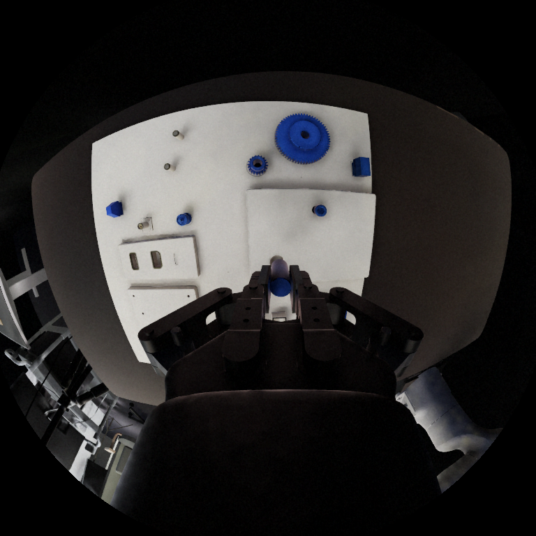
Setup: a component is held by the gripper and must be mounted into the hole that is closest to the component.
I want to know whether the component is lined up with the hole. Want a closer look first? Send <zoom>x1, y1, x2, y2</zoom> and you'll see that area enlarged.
<zoom>230, 230, 330, 330</zoom>
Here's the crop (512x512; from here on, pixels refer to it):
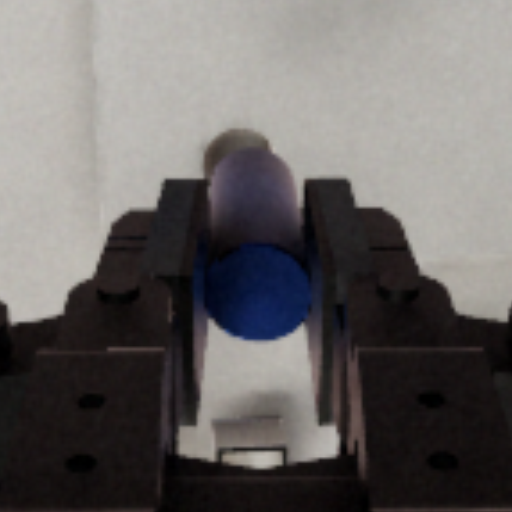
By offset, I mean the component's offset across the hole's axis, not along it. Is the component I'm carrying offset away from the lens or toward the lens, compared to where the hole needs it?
It's offset toward the lens.
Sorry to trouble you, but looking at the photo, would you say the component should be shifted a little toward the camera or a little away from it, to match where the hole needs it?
away
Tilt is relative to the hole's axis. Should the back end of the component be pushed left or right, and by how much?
Right, 4.0°
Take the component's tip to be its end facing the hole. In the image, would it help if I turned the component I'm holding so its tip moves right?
No
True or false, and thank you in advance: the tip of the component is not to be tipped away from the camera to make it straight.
True
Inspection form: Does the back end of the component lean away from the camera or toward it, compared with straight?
The back end leans 2.3° toward the camera.
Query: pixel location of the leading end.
(253, 187)
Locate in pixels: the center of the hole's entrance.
(239, 165)
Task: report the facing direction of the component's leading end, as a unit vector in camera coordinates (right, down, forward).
[0.04, -0.31, 0.95]
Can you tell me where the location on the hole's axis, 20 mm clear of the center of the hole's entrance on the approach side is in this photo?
(248, 196)
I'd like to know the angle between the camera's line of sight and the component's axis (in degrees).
17.9 deg
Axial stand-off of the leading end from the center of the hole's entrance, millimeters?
32.6 mm
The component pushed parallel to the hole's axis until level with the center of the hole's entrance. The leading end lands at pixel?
(238, 138)
